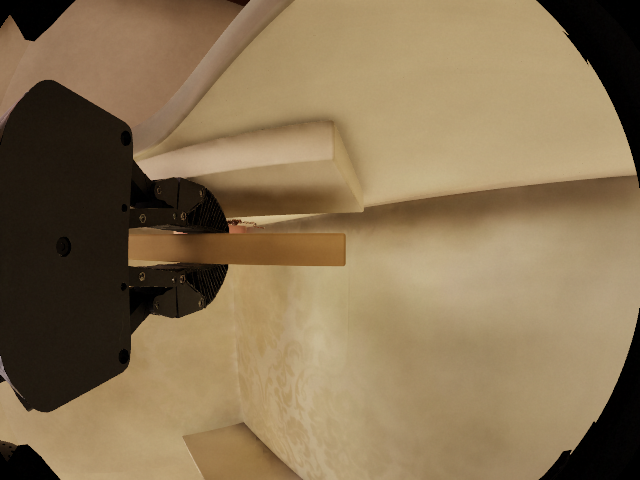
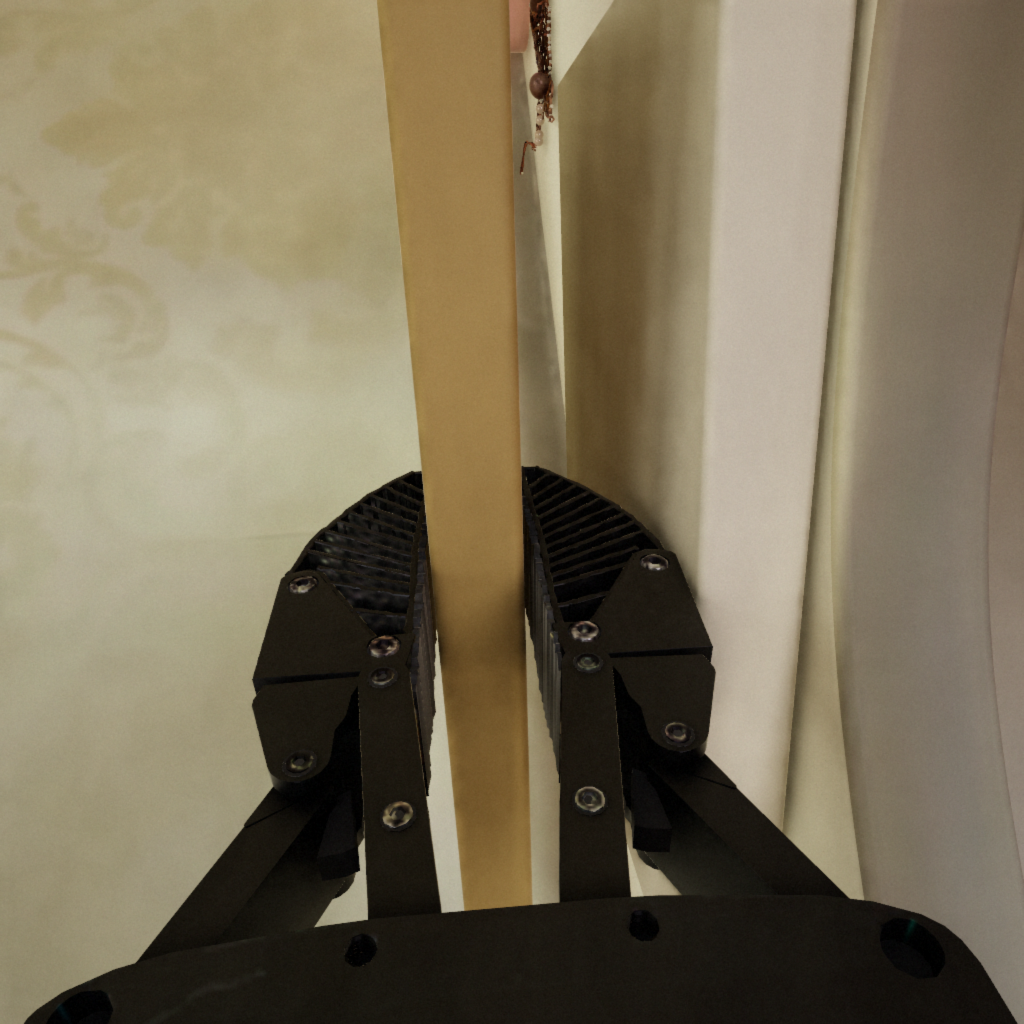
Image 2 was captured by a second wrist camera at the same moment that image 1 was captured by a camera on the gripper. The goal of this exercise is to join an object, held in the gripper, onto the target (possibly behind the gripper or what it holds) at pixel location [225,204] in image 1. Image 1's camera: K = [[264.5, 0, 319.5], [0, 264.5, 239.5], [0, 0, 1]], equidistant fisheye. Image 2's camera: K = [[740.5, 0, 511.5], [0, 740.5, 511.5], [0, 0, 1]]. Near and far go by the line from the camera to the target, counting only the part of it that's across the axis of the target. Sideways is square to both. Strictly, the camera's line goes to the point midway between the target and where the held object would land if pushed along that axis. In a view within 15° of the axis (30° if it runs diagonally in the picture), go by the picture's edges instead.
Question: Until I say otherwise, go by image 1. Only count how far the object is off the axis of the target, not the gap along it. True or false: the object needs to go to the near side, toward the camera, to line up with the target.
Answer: True
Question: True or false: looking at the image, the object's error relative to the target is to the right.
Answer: True
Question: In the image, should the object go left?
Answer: Yes
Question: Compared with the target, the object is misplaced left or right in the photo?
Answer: Right
